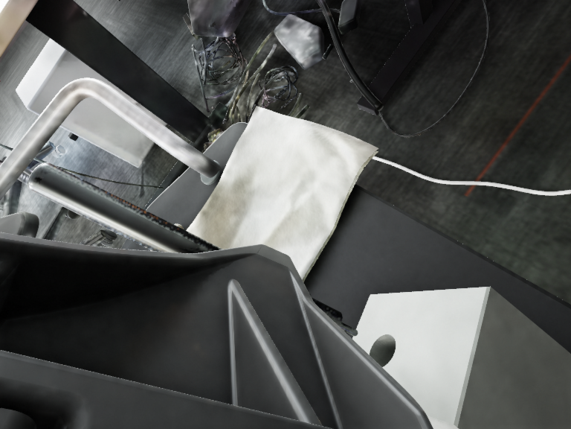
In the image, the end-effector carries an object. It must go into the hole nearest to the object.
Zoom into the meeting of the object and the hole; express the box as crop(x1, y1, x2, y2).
crop(330, 300, 430, 400)
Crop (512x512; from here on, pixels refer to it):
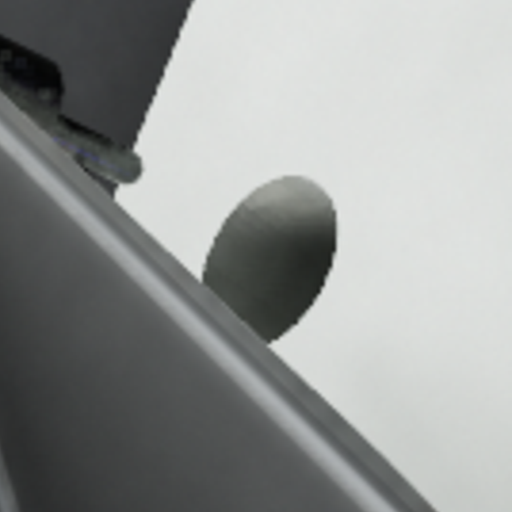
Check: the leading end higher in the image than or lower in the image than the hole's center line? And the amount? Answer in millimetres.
Lower, 0.2 mm
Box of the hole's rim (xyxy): [200, 175, 337, 348]
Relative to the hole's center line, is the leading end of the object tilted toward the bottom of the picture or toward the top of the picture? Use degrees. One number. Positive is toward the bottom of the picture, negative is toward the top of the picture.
-8
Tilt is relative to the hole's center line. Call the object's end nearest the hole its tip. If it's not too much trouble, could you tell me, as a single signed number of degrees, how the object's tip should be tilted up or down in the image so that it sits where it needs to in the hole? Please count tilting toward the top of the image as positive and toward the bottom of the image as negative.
-8°
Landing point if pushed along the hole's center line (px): (278,270)
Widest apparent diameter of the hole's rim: 186 px
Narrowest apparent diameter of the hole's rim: 119 px
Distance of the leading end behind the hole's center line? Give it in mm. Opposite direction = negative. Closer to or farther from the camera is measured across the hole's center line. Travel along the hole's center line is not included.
-1.6
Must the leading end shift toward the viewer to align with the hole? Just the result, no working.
No
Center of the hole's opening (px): (267,259)
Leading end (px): (139,173)
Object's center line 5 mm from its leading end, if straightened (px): (83,134)
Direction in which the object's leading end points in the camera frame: [0.85, 0.48, 0.24]
